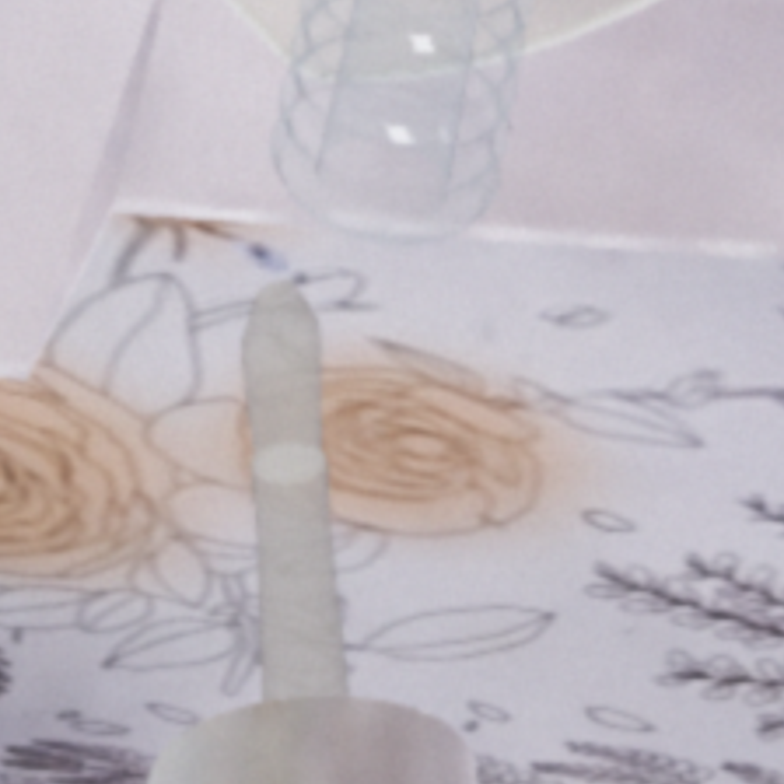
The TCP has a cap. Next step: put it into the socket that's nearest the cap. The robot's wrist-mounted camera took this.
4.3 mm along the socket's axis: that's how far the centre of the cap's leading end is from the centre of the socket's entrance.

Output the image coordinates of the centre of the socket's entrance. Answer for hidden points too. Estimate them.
[381, 182]
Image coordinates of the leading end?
[276, 293]
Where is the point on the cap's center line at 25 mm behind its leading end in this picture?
[308, 734]
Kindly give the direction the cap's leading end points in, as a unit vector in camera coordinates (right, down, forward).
[-0.08, -0.93, 0.35]
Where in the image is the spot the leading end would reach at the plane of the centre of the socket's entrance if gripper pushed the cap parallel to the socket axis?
[291, 221]
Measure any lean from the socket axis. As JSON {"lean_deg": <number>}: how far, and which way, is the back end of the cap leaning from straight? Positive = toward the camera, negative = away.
{"lean_deg": 3}
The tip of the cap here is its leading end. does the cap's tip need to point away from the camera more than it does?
no
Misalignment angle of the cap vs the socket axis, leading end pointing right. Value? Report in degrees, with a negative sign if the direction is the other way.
-13
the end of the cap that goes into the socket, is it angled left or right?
left
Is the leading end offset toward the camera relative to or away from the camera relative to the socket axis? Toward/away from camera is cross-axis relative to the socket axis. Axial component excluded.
Away
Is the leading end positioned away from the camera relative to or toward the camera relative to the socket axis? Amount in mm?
Away, 5 mm
